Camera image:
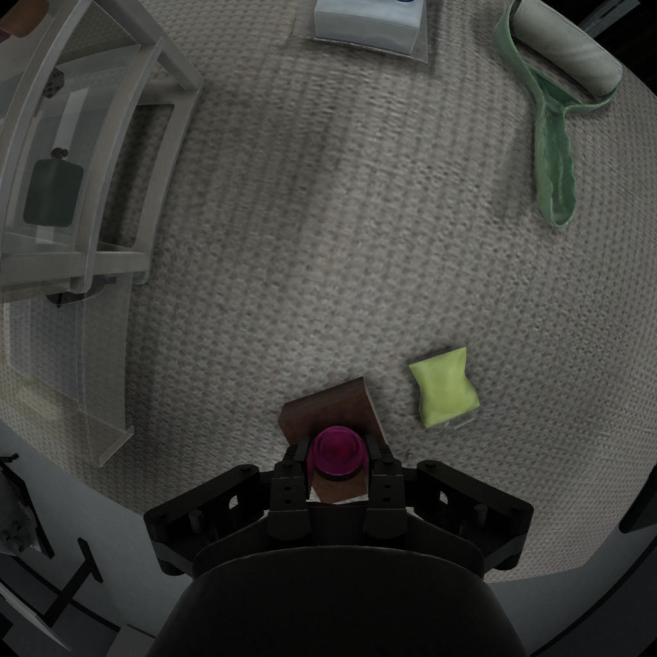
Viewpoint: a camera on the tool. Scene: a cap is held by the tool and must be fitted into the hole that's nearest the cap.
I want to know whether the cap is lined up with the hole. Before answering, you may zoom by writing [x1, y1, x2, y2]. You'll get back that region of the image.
[220, 340, 380, 500]
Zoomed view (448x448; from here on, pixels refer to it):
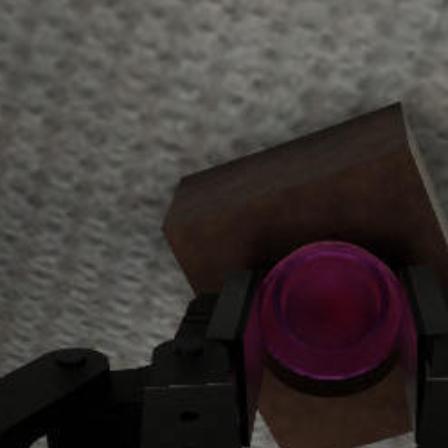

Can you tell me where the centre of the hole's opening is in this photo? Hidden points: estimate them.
[330, 343]

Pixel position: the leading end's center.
[330, 295]

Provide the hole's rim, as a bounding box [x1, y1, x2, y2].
[258, 284, 402, 397]

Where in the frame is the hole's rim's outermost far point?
[329, 397]

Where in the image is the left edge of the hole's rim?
[257, 341]

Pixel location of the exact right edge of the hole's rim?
[402, 343]

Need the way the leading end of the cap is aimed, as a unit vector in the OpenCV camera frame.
[0.03, -0.04, 1.00]

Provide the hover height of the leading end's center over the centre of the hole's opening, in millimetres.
6.8

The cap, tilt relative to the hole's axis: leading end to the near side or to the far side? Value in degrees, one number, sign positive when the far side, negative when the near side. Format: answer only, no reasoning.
9

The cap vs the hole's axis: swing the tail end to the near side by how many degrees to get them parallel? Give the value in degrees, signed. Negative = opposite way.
-9

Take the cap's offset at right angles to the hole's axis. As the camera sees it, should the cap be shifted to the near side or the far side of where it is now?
the far side

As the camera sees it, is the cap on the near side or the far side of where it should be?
the near side
